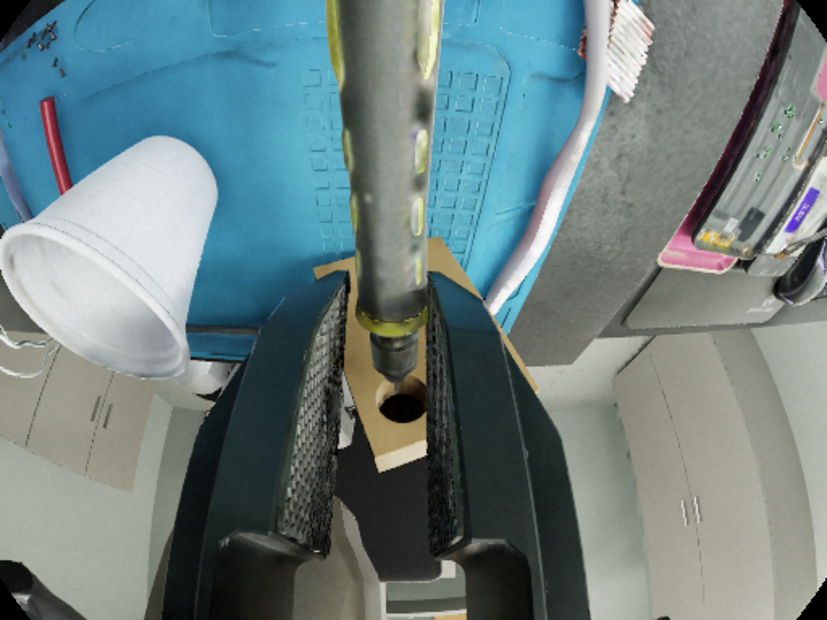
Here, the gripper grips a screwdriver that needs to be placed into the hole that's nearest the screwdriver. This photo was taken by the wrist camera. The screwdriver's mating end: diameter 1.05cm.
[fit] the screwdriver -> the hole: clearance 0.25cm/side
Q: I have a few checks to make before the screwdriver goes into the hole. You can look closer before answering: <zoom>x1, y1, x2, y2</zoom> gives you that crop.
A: <zoom>290, 260, 500, 470</zoom>
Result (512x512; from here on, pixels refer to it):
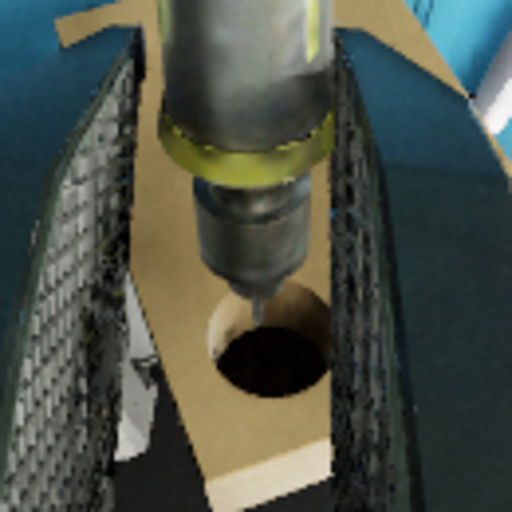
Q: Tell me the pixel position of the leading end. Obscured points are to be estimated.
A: (258, 324)
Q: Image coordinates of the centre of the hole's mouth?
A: (273, 336)
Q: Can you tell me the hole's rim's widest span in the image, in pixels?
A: 131 px
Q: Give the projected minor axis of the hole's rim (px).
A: 119 px
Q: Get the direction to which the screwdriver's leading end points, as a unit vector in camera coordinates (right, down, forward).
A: [-0.01, 0.77, 0.64]
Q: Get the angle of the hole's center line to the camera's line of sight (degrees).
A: 22°
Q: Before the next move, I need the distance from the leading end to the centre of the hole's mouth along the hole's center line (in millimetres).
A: 10 mm
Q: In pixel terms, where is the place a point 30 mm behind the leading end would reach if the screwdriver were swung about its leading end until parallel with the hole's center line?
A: (255, 164)
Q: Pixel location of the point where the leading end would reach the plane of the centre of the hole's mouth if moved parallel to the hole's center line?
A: (258, 358)
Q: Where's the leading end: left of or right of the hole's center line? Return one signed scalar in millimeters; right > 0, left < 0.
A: -2
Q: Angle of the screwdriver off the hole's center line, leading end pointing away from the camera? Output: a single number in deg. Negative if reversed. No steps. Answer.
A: -13
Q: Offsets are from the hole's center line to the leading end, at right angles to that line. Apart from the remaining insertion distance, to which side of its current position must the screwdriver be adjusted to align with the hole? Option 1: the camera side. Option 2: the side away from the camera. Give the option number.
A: 2
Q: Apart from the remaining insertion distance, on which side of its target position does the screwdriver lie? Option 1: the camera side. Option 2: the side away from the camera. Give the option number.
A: 1
